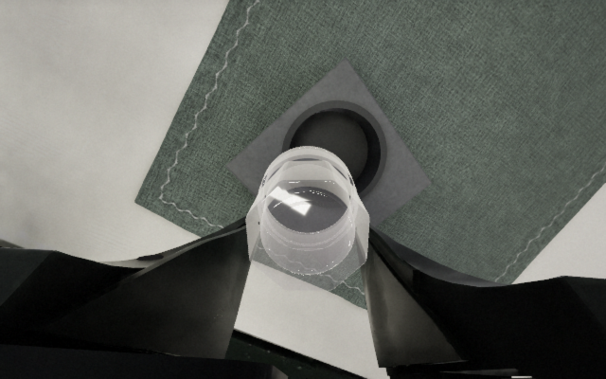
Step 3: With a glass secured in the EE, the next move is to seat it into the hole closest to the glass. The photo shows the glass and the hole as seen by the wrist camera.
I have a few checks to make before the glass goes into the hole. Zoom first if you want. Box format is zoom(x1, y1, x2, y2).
zoom(160, 50, 450, 340)
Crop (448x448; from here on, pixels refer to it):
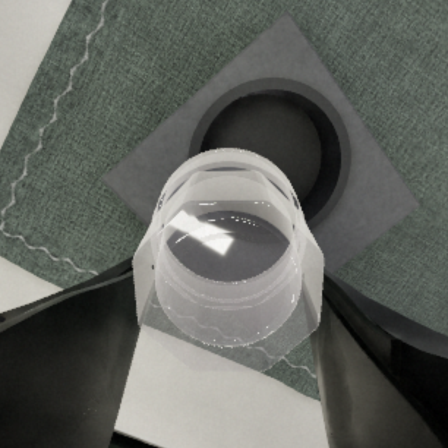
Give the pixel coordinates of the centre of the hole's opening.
(270, 165)
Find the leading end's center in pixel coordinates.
(228, 220)
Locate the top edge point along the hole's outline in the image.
(273, 89)
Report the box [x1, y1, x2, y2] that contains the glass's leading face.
[157, 148, 298, 284]
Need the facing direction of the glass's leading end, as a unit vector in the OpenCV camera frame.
[0.02, -0.26, 0.97]
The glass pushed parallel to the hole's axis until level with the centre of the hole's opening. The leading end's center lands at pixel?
(227, 217)
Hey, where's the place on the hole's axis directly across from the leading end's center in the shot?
(272, 167)
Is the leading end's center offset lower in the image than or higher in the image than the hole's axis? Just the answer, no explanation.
Lower
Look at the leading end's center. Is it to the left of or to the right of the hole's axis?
Left
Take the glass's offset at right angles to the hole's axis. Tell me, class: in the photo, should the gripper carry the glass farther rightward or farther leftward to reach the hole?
It should carry it farther rightward.
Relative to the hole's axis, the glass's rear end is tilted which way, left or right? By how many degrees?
Left, 5 deg
